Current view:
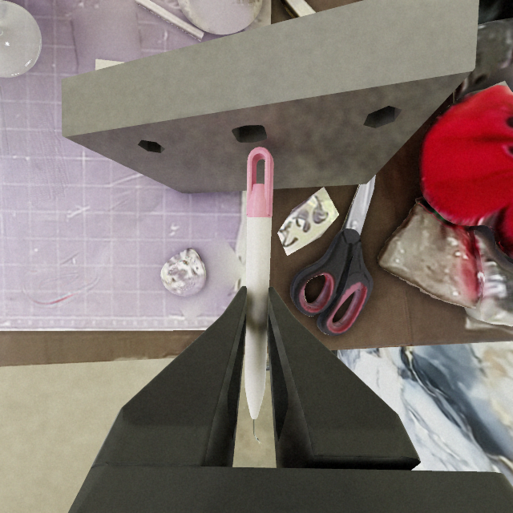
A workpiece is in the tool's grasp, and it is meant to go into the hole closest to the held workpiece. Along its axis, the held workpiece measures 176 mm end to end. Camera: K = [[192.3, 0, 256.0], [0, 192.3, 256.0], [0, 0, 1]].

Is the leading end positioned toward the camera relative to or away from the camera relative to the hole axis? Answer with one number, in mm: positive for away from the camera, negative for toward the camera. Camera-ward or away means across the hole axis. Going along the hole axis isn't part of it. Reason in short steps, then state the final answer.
Leading end at [261, 149], hole at [250, 134]
Gap along the axis ≈ 3.2 mm
Pushed straight in, it lands at [261, 142]
Its miss has a component of 7.4 px away from the camera
Scale that way ≈ 1.22 px/mm
Offset = 7.4 / 1.22 = 6.1 mm
Final answer: 6.1

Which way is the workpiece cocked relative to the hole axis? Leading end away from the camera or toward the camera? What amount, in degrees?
Toward, 8°

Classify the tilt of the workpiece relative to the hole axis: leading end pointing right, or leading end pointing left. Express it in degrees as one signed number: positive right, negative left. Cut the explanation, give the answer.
0
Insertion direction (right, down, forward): [0.02, -1.00, -0.03]
